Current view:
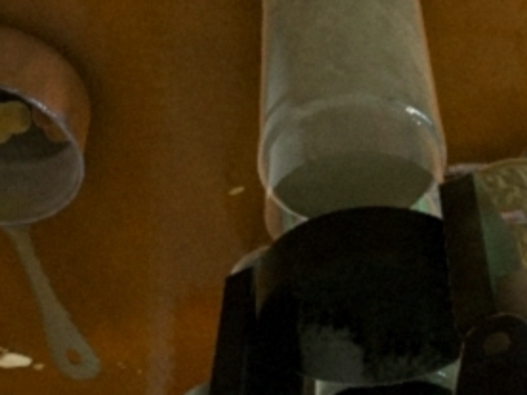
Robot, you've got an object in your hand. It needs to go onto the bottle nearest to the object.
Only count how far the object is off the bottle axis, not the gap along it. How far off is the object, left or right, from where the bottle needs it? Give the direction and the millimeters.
1.5 mm right

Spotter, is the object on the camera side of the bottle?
Yes

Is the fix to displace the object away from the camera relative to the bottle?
Yes

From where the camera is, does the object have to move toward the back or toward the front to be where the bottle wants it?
back
